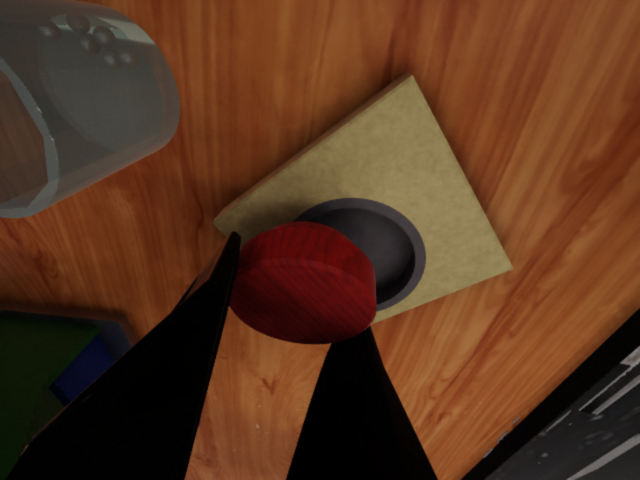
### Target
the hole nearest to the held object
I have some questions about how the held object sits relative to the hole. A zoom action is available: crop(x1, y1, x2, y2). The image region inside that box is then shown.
crop(110, 50, 430, 370)
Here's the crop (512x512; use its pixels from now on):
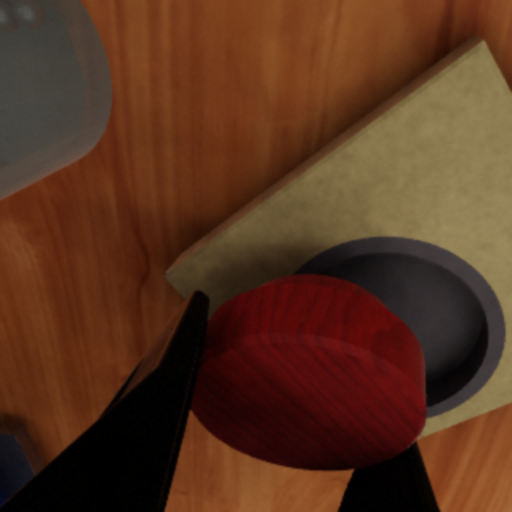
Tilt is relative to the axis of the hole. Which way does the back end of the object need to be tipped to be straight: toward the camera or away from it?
The back end needs to be tipped toward the camera.
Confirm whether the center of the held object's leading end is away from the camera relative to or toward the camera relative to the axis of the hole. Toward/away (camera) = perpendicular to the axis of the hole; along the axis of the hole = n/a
toward
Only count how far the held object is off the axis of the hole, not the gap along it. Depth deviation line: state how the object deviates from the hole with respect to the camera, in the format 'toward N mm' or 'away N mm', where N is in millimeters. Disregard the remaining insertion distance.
toward 8.4 mm
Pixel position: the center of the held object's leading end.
(317, 332)
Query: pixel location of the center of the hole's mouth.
(385, 341)
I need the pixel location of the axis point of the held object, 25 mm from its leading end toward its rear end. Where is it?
(305, 407)
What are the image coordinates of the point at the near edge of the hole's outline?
(402, 253)
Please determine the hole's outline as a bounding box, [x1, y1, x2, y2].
[287, 253, 488, 412]
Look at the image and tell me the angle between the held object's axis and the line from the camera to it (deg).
49°
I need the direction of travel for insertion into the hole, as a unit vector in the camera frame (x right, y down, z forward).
[0.11, -0.54, 0.83]
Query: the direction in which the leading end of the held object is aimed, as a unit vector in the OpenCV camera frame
[0.10, -0.71, 0.70]
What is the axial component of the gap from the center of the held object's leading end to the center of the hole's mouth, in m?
0.0114 m
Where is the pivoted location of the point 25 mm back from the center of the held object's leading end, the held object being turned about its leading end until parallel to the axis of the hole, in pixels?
(302, 393)
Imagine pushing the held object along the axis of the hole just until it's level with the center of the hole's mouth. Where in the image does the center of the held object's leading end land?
(323, 310)
